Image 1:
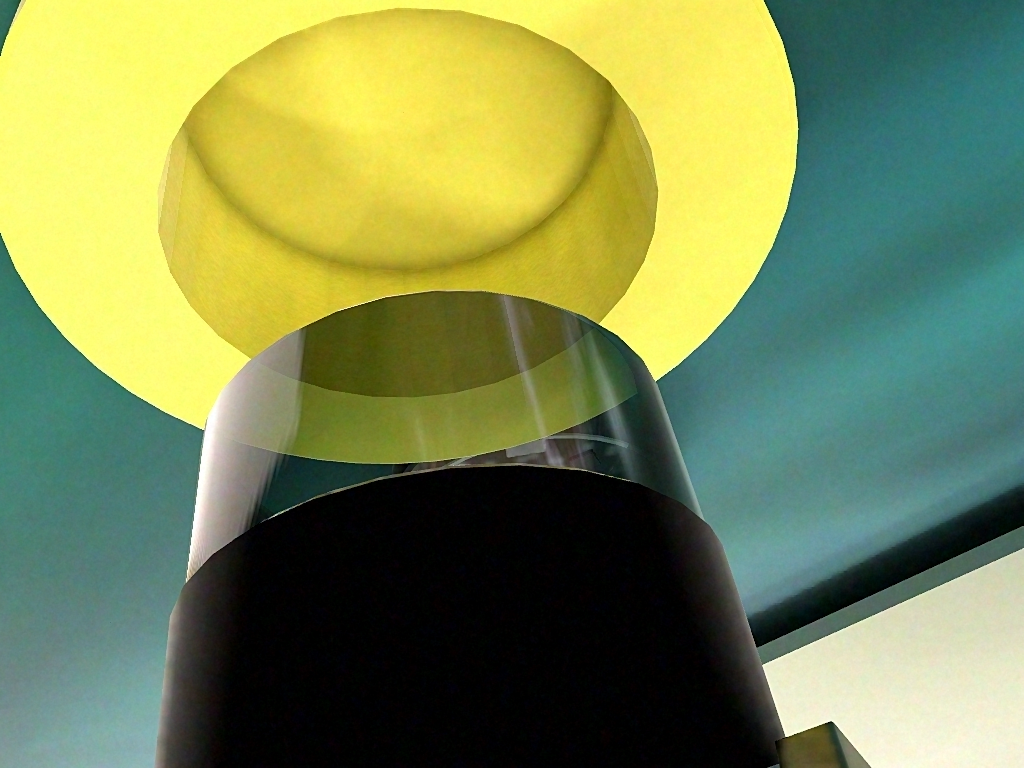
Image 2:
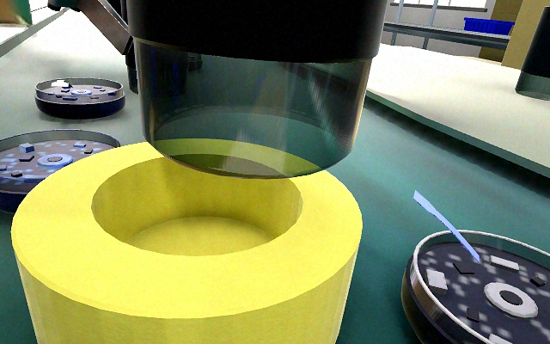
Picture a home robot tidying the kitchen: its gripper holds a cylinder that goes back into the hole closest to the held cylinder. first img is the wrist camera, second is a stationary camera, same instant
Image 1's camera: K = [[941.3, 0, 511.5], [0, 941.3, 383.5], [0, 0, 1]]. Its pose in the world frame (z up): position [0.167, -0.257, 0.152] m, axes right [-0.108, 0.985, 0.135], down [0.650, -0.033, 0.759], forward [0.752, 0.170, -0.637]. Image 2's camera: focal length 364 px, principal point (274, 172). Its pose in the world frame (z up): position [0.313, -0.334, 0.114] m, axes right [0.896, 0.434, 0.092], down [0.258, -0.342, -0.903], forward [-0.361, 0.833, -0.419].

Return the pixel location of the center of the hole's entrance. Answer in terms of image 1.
(417, 240)

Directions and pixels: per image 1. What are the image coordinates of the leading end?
(437, 439)

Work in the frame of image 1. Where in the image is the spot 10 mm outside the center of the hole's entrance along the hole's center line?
(422, 292)

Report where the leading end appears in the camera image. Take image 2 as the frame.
(250, 138)

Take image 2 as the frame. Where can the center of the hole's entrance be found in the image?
(203, 192)

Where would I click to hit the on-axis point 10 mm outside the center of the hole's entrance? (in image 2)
(203, 164)

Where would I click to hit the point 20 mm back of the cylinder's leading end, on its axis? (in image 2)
(254, 67)

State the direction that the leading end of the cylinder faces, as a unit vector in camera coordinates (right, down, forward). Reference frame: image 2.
[-0.09, 0.91, 0.41]

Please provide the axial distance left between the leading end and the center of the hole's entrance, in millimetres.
21.9

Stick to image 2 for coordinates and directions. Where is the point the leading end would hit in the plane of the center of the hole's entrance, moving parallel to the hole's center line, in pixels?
(246, 203)

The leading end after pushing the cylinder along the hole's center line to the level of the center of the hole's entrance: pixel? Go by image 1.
(424, 320)

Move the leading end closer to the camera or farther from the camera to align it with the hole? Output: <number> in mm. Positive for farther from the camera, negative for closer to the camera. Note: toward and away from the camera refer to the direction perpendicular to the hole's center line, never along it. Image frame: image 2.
6.7

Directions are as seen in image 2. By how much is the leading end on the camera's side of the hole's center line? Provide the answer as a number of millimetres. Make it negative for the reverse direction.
6.7

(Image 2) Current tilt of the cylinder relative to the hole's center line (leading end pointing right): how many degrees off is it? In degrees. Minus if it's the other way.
0

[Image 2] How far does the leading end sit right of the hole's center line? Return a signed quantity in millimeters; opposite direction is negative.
13.8

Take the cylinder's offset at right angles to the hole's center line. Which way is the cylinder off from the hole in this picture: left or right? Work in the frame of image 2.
right
